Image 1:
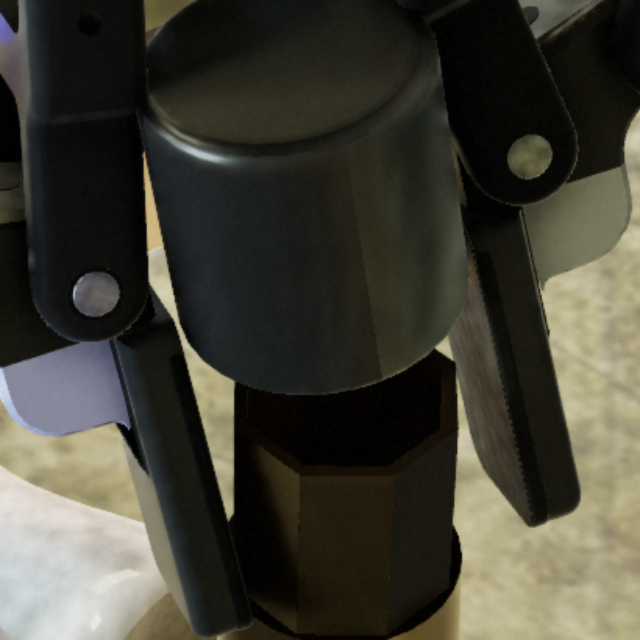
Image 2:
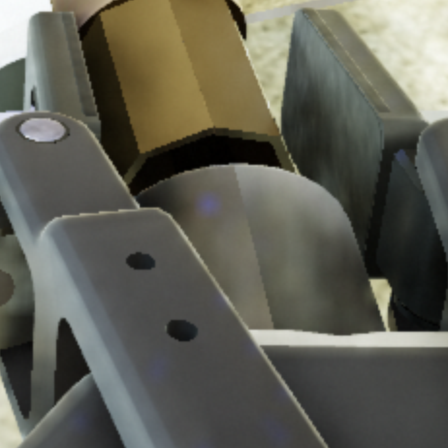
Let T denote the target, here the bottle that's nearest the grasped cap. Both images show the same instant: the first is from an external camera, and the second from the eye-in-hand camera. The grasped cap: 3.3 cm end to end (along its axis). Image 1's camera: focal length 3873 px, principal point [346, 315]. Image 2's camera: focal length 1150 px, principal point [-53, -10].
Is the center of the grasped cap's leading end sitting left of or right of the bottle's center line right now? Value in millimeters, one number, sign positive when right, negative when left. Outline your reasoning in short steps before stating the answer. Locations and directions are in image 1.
Leading end at [325, 302], bottle at [346, 394]
Gap along the axis ≈ 10.8 mm
Pushed straight on, it lands at [323, 374]
Its miss has a component of 23.5 px left
Scale that way ≈ 9.33 px/mm
Offset = 23.5 / 9.33 = 2.5 mm
Final answer: -2.5
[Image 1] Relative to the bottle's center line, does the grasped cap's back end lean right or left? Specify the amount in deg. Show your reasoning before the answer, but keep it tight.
Leading end at [325, 302]
30 mm back along its center line: [287, 80]
If it were straight, that would be at [330, 87]
The difference has a component of 43.7 px left
At about 9.98 px/mm, that's 43.7 / 9.98 = 4.4 mm
Its back end leans asin(4.4 / 30) = 8° that way, so its leading end points right
Final answer: 8° left
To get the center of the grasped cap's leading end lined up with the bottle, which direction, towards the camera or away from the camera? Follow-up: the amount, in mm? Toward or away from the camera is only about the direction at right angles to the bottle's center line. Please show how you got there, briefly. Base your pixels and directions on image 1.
Image 1: leading end at [325, 302], bottle at [346, 394]
Image 2: leading end at [221, 241], bottle at [203, 187]
Let g be the gap along the axis, d the offset away from image 1's camera, and s the offset to the right in image 1
s ≈ -2.5 mm
In image 1 it looks 9.6 mm out along the axis: 0.7 g + 0.71 d = 9.6
In image 2 it looks 7.0 mm out along the axis: 0.84 g - 0.41 d + 0.35 s = 7.0
Solving: g = 10.8 mm, d = 2.9 mm
Final answer: 2.9 mm towards
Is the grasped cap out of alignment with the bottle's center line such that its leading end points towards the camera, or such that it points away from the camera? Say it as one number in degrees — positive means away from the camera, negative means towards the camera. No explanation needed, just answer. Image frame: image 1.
-2
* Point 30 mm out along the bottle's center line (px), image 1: [352, 187]
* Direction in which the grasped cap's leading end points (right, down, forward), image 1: [0.12, 0.74, 0.66]
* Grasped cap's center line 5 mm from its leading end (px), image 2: [228, 275]
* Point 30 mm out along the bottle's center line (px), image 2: [273, 400]
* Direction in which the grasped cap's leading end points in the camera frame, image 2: [0.01, -0.63, 0.77]
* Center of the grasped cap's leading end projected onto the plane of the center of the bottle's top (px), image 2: [197, 171]
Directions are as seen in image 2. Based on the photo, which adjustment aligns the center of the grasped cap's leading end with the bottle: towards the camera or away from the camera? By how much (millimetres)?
3.9 mm away
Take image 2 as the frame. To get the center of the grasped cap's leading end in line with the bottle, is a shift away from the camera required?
Yes
